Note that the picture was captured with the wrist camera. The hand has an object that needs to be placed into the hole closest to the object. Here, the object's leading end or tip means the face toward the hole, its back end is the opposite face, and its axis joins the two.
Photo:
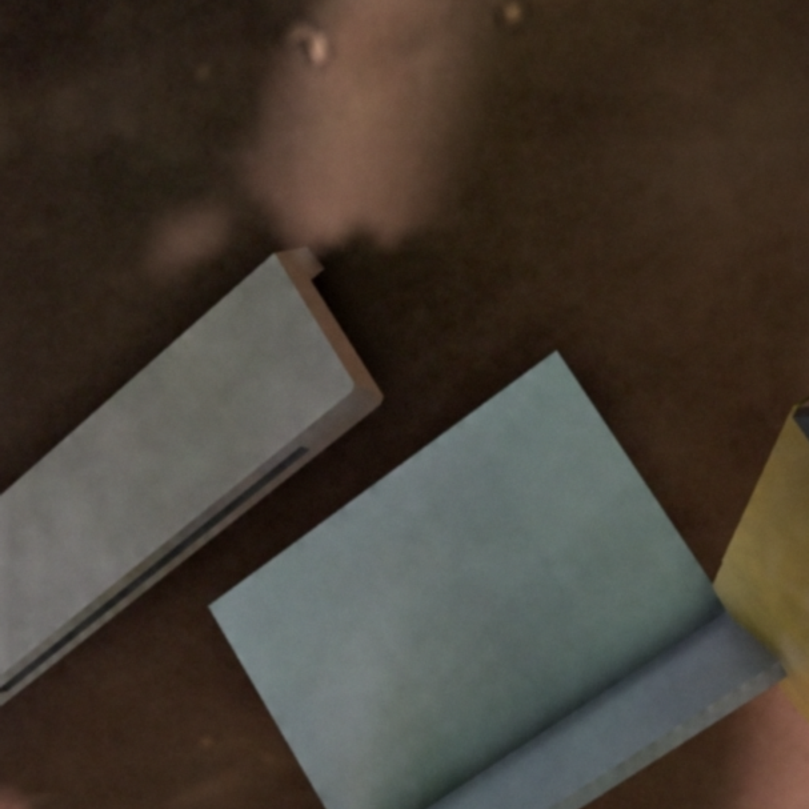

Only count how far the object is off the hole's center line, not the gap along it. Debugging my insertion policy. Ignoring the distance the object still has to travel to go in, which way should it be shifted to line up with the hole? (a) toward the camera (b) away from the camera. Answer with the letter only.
b
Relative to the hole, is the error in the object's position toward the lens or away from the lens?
Toward the lens
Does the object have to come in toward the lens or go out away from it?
out
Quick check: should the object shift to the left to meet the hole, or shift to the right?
It should shift to the left.
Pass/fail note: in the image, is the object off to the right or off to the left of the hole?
Off to the right
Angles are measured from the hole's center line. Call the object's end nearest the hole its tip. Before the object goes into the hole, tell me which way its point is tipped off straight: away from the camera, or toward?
Toward
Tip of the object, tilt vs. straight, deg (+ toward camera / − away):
14°
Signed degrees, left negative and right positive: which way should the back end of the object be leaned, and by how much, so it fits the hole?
-7°
